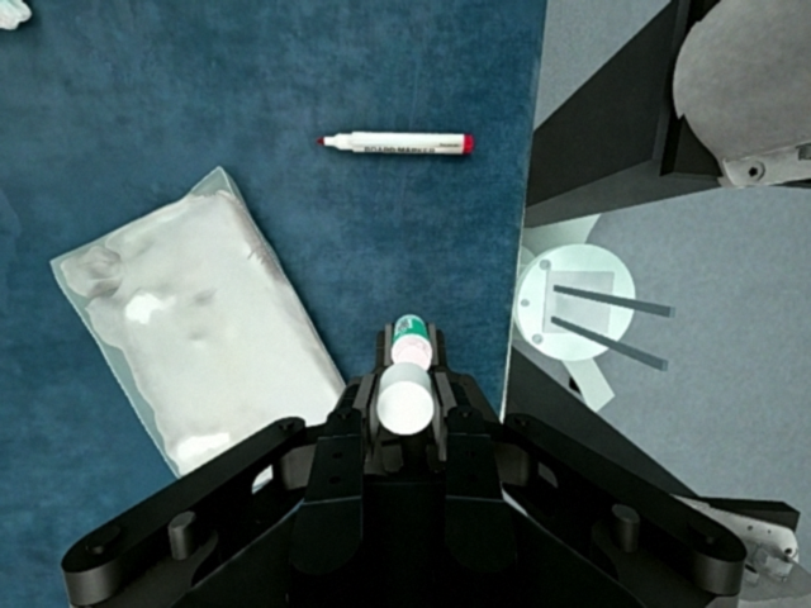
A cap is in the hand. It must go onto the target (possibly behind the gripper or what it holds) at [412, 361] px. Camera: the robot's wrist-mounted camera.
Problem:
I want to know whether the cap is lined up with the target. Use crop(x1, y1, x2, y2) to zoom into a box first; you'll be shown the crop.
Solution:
crop(320, 310, 450, 440)
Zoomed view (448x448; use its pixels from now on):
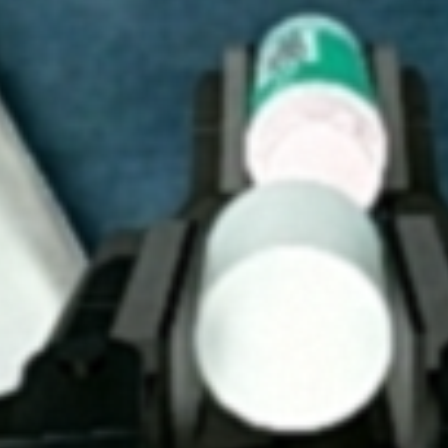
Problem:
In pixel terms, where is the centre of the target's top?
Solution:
(318, 178)
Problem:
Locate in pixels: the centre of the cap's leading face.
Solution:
(294, 261)
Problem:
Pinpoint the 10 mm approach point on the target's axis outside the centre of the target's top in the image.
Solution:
(321, 198)
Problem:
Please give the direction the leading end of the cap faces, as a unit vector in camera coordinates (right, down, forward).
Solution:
[0.00, -0.17, 0.98]
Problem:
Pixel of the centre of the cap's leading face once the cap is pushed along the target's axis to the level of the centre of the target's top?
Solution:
(292, 204)
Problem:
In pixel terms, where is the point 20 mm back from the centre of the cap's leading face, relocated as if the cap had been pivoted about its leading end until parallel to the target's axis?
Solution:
(296, 322)
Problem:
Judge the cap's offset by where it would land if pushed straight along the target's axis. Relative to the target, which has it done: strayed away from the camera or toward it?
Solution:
away
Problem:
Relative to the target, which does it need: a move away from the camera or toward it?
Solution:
toward
